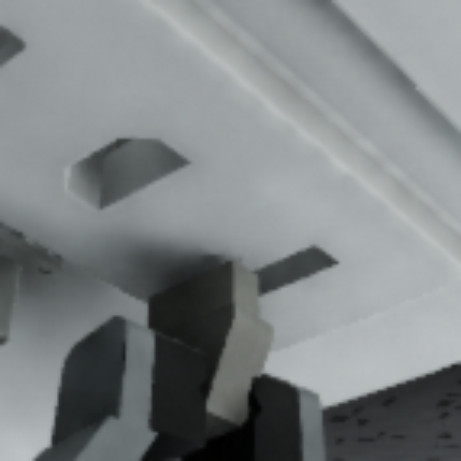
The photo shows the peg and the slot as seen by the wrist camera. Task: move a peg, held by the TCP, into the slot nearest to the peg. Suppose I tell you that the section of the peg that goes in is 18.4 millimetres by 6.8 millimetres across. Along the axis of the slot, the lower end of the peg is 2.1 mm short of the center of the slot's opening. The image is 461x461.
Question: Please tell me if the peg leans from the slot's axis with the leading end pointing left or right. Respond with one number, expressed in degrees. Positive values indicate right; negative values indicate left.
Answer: 0
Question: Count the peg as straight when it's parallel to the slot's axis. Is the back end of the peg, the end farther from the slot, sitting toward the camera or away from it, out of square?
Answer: Toward the camera
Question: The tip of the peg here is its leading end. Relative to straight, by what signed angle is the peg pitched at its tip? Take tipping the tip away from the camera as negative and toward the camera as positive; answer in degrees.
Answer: -3°
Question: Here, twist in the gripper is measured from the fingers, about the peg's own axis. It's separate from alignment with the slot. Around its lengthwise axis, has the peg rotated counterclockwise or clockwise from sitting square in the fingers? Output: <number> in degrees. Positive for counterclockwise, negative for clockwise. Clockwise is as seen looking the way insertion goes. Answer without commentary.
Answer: -12
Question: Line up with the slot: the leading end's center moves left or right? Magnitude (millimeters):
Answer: Right, 13 mm
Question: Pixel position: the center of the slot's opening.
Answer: (279, 275)
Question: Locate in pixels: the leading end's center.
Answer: (202, 287)
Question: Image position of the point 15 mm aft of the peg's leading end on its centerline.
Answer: (200, 366)
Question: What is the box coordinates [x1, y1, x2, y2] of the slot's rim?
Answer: [220, 245, 340, 301]
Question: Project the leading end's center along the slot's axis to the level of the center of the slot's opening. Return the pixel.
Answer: (203, 276)
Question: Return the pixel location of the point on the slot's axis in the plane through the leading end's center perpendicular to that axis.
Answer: (280, 286)
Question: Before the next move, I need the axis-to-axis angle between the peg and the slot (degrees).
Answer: 3°
